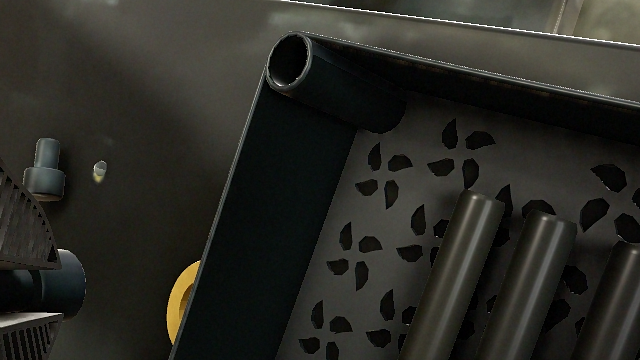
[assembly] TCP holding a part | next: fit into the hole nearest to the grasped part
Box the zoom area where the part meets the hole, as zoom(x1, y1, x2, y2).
zoom(0, 10, 350, 360)
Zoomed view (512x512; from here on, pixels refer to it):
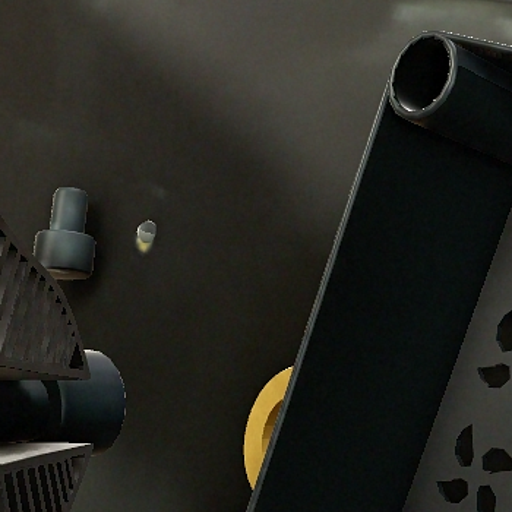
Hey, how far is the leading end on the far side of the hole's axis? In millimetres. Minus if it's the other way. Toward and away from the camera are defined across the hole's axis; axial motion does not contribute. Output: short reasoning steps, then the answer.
Leading end at x=94, y=402, hole at x=290, y=437
Gap along the axis ≈ 58.8 mm
Pushed straight in, it lands at x=319, y=433
Its miss has a component of 28.0 px closer to the camera
Scale that way ≈ 2.78 px/mm
Offset = 28.0 / 2.78 = 10.1 mm
Final answer: -10.1
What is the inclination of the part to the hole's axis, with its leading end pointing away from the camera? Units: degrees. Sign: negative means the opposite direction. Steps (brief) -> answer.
If it were straight, the part would be seen about 60° from end-on
It's seen about 53° from end-on
Its tail end leans 60 - 53 = 7° closer to the camera, so its leading end points farther from the camera
Final answer: 7
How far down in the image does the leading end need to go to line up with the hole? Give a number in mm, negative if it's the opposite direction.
1.8
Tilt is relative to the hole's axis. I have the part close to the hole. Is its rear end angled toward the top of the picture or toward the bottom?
Bottom
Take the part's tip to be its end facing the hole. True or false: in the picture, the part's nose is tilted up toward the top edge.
True
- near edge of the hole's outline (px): x=319, y=441
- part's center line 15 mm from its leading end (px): x=24, y=408
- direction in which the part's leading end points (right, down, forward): [0.54, 0.06, 0.84]
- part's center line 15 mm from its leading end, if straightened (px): x=20, y=392
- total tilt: 13 degrees
